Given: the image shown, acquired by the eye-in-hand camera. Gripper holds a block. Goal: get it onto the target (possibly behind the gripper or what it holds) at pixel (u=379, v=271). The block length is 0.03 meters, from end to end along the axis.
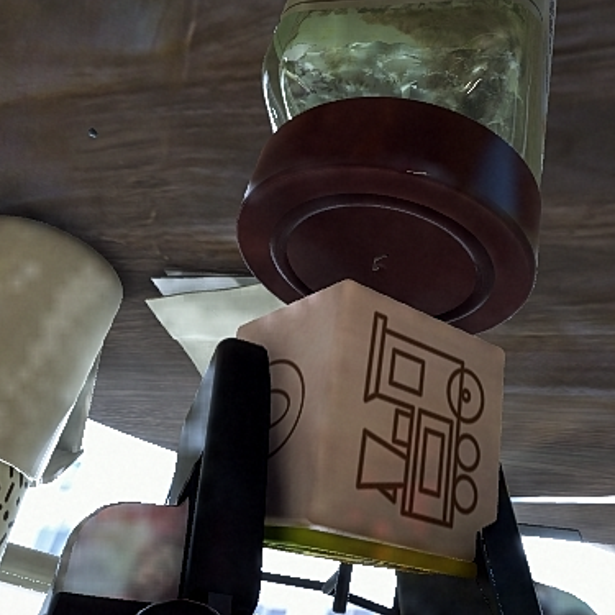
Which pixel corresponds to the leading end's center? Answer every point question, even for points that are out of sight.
(366, 335)

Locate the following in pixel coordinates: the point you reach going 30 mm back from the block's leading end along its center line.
(333, 557)

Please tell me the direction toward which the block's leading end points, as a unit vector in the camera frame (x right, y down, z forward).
[0.16, -0.89, 0.42]

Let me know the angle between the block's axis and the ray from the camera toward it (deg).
70.4°

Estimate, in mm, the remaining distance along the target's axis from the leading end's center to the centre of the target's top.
9.5 mm

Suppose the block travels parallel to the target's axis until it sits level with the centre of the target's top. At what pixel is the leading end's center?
(378, 281)

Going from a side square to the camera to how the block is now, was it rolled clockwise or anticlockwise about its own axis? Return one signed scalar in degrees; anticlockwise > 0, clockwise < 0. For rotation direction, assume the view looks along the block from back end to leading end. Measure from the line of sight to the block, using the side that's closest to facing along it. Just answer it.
-34.2

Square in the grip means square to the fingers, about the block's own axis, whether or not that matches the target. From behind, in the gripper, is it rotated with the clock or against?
with

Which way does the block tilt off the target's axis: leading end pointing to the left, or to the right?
Left

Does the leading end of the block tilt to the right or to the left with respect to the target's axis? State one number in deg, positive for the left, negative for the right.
4.2

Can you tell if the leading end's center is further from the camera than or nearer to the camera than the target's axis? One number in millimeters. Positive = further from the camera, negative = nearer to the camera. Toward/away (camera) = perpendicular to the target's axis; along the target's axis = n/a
2.7

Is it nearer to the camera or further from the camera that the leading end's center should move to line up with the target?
Nearer

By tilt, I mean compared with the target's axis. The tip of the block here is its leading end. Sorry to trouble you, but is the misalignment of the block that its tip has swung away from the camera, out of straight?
No
